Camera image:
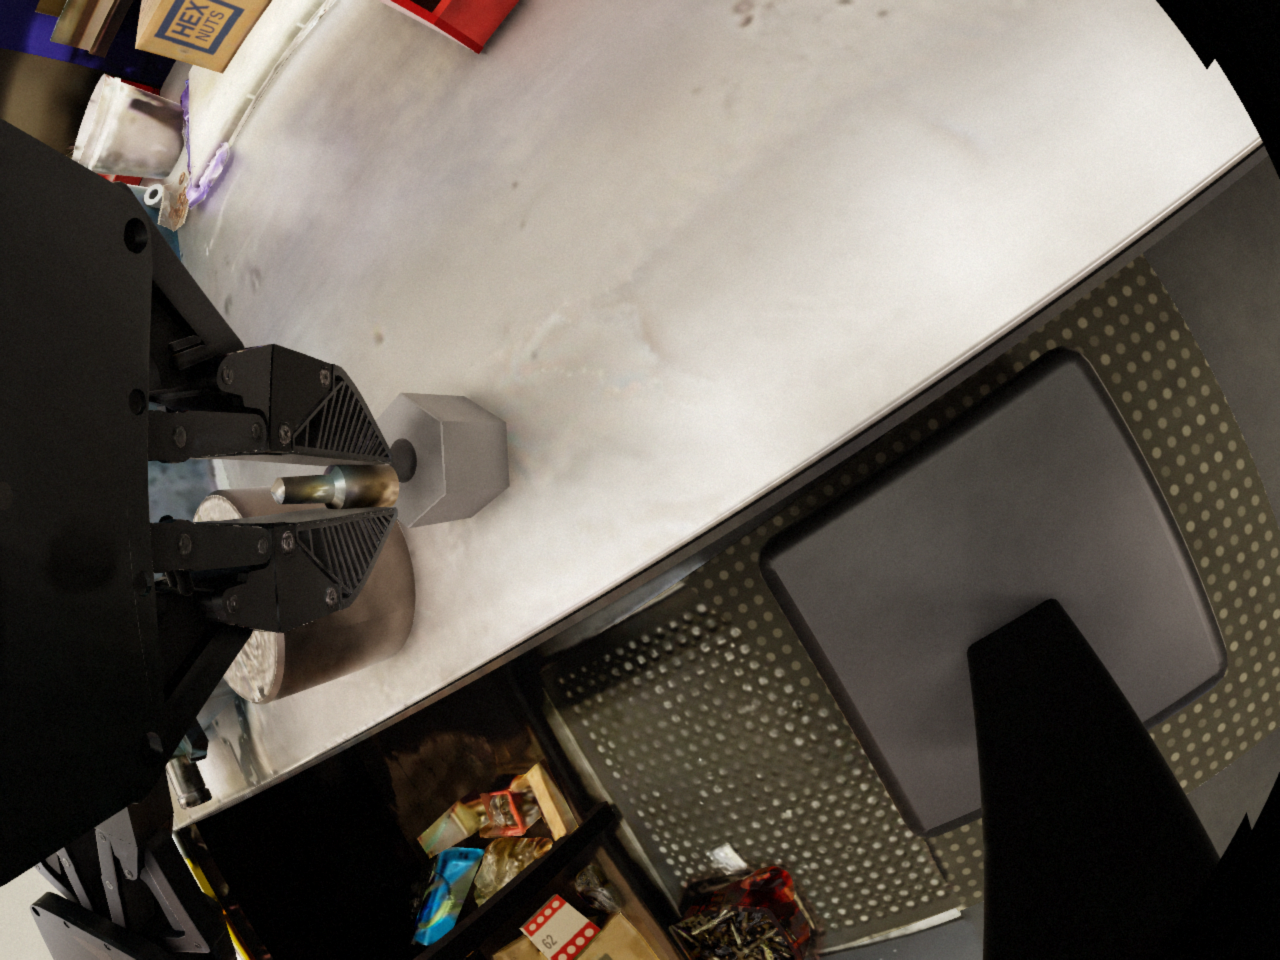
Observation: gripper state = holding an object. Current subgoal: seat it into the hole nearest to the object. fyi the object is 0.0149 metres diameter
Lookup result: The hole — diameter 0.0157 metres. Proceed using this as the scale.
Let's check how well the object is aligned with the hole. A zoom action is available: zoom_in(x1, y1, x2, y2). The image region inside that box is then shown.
zoom_in(230, 400, 470, 640)
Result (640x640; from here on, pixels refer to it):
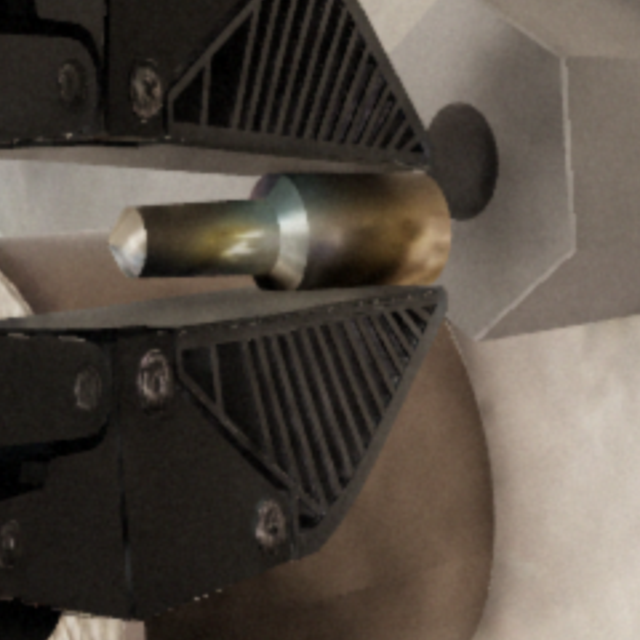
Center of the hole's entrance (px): [459, 161]
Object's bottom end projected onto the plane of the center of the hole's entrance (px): [476, 223]
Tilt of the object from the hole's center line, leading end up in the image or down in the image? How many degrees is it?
2 degrees down
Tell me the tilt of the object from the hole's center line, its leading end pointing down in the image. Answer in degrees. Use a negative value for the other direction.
2
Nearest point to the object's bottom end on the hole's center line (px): [397, 165]
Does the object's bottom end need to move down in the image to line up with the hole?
No
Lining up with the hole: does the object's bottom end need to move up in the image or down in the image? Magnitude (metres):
0.008 m up
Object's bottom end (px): [415, 229]
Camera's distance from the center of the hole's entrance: 22.2 cm
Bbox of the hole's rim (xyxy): [422, 101, 498, 220]
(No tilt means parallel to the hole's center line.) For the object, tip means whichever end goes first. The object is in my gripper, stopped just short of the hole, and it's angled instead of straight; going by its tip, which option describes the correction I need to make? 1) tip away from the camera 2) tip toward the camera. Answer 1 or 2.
1
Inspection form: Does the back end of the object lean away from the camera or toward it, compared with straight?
The back end leans 2° away from the camera.
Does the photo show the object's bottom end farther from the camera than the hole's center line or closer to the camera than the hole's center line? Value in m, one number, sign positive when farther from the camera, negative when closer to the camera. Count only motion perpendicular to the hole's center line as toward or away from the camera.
-0.003
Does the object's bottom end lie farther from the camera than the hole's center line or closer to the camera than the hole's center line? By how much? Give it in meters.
0.003 m closer
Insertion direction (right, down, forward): [0.45, -0.07, 0.89]
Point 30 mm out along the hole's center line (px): [276, 172]
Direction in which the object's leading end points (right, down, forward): [0.48, -0.03, 0.88]
